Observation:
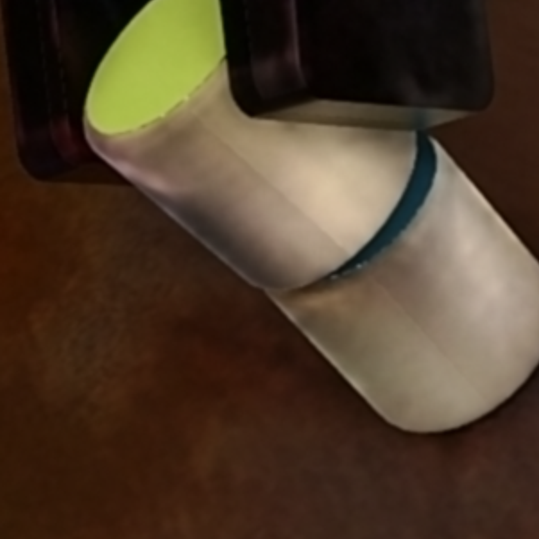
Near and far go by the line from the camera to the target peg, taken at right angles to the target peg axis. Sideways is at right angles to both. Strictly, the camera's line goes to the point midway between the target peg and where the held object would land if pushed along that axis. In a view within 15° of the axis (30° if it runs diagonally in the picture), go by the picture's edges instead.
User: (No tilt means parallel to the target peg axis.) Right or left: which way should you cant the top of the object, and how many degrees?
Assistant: Right, 5 degrees
